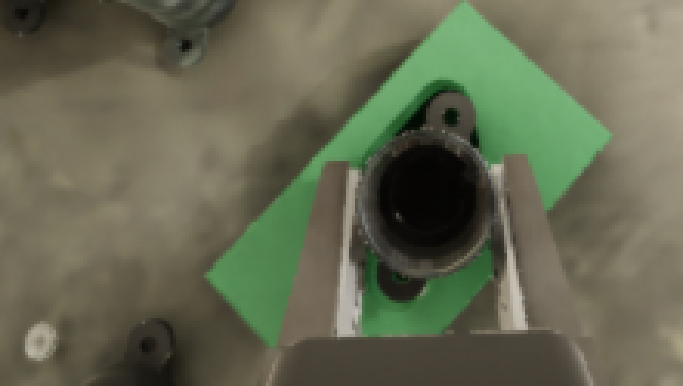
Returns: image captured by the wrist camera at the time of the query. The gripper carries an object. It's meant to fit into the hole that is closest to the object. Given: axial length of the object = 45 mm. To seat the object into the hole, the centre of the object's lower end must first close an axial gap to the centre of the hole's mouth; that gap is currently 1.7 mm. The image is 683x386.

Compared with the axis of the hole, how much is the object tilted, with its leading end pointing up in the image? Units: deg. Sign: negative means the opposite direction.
-1.3
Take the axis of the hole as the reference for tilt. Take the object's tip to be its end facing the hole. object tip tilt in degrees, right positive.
-3.5
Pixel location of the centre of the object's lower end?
[427, 192]
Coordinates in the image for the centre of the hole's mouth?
[420, 191]
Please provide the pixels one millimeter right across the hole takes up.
4.8
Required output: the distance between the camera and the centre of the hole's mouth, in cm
16.8 cm
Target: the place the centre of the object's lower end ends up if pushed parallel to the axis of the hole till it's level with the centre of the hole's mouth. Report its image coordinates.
[428, 192]
